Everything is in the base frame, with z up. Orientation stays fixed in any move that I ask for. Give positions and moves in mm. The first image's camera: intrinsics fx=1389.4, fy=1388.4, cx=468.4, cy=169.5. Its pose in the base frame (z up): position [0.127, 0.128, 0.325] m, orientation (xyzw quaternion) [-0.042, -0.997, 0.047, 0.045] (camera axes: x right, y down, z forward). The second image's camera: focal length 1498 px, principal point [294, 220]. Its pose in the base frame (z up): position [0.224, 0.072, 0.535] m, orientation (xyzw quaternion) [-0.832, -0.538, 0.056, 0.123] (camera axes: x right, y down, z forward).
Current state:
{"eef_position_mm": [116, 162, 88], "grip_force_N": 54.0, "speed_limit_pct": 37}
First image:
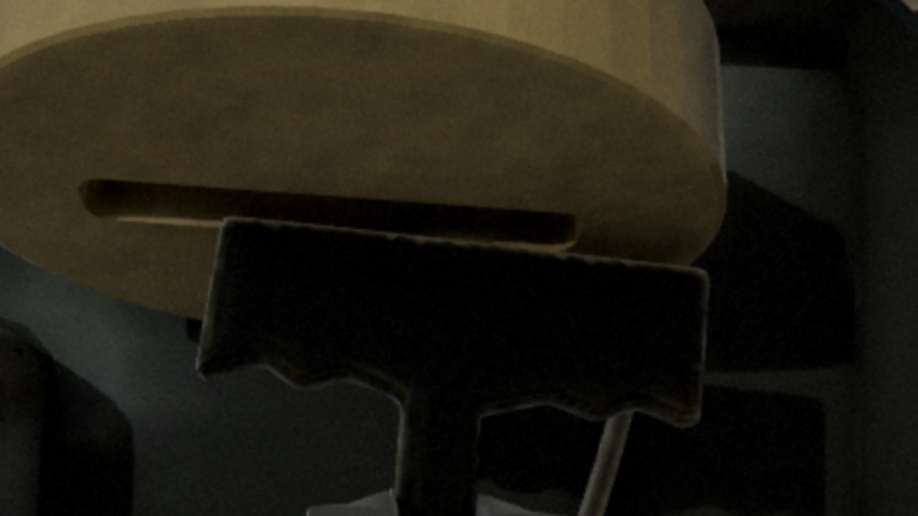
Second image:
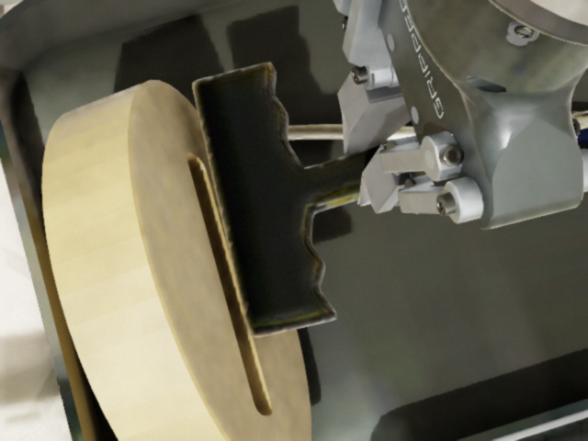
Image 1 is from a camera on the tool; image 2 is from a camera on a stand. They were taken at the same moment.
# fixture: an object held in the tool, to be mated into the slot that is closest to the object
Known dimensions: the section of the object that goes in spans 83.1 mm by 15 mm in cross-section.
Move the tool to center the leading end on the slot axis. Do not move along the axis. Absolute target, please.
[139, 159, 88]

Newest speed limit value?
37%

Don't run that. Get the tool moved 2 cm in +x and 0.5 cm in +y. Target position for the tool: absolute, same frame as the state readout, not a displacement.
[136, 167, 88]
